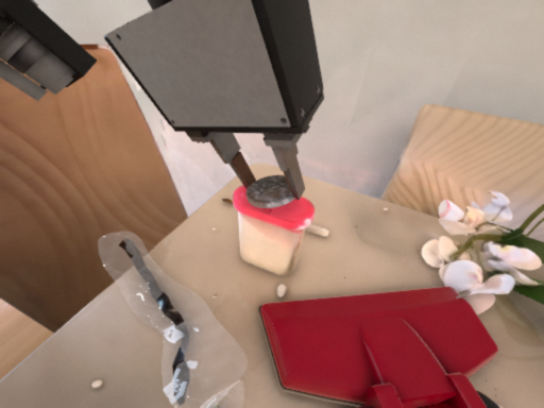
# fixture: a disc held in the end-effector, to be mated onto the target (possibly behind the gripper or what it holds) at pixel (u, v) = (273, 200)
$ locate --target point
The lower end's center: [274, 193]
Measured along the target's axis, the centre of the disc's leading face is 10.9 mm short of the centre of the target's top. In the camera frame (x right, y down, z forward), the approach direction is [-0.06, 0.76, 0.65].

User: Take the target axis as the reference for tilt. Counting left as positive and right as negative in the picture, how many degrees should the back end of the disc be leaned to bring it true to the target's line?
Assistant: -12.2°
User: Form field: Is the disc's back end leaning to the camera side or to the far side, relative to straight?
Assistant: The back end leans 8.3° to the far side.
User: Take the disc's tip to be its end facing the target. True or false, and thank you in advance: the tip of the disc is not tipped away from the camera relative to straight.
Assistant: True
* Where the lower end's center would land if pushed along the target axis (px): [273, 200]
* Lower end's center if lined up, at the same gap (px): [273, 193]
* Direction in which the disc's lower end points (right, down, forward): [0.15, 0.84, 0.52]
